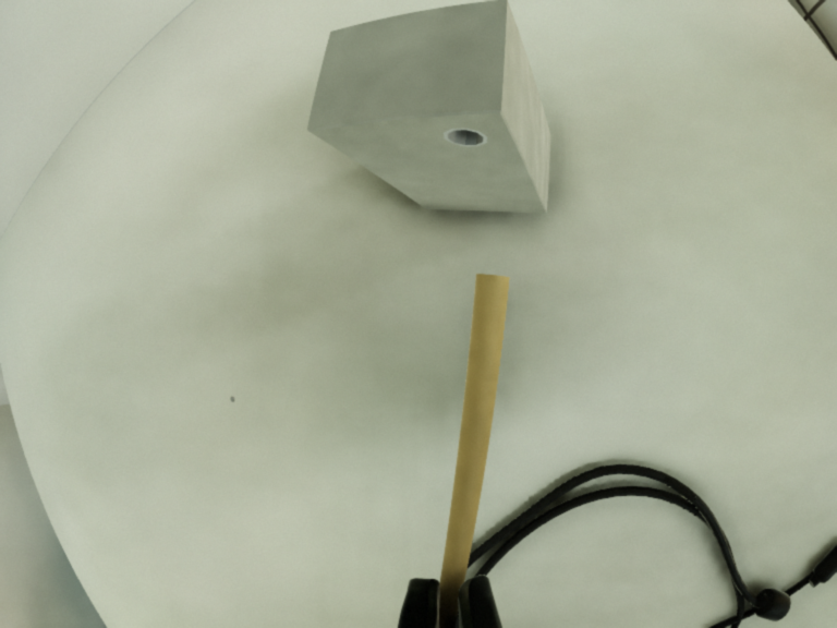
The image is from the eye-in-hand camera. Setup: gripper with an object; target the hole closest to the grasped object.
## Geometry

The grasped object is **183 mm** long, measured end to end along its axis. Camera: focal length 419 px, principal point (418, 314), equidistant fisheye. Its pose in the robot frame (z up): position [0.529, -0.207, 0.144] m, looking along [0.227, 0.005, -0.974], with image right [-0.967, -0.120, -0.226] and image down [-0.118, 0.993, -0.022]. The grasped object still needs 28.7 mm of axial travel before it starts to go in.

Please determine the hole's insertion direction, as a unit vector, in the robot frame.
[0.00, -1.00, 0.00]

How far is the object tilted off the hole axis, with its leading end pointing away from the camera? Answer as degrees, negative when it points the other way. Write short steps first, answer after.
If it were straight, the object would be seen about 84° from end-on
It's seen about 87° from end-on
Its back end leans 87 - 84 = 3° farther from the camera, so its leading end points closer to the camera
Answer: -3

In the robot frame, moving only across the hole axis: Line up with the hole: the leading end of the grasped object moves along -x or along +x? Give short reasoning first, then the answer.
Move right ≈ -8.3 mm, along [-0.99, 0.00, -0.11]
Move farther from the camera ≈ 1.0 mm, along [0.11, 0.00, -0.99]
x: -8.3 × -0.99 + 1.0 × 0.11 = 8.3 mm
Answer: +x

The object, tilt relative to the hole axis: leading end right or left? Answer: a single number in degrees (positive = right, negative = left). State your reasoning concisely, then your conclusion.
Leading end at (492, 275)
50 mm back along its center line: (463, 510)
If it were straight, that would be at (458, 515)
The difference has a component of 4.9 px right
At about 4.68 px/mm, that's 4.9 / 4.68 = 1.0 mm
Its back end leans asin(1.0 / 50) = 1° that way, so its leading end points left
Answer: -1

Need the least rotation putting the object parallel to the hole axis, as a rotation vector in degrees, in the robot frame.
[3, 0, -1]
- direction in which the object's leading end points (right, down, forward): [0.09, -0.99, -0.05]
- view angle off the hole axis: 66°
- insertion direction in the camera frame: [0.12, -0.99, -0.01]
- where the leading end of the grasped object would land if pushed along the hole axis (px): (504, 139)
